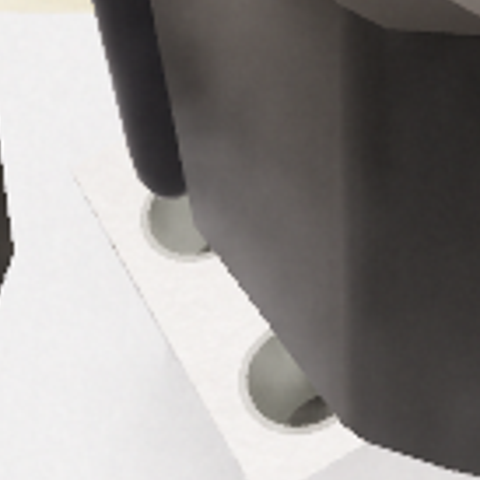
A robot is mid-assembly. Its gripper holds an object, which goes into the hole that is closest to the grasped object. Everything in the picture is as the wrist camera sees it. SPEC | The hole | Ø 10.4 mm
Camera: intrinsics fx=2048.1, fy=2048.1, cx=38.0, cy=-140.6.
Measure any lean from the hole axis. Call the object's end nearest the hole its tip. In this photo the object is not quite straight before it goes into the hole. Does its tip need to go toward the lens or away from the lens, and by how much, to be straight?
Toward the lens, 3.4°
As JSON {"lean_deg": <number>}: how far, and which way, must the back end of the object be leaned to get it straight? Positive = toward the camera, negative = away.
{"lean_deg": -3.4}
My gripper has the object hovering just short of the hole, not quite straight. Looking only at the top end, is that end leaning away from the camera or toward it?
Toward the camera.
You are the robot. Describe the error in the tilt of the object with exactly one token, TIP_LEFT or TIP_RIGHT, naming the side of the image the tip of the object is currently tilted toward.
TIP_LEFT
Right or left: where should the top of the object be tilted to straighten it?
left
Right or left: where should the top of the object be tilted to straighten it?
left
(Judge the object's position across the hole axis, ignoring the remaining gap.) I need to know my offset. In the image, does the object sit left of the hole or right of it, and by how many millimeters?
Left of it, 3 mm
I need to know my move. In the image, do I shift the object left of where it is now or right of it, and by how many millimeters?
Right of it, 3 mm
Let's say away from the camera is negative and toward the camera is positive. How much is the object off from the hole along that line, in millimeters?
-5 mm
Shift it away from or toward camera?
Toward
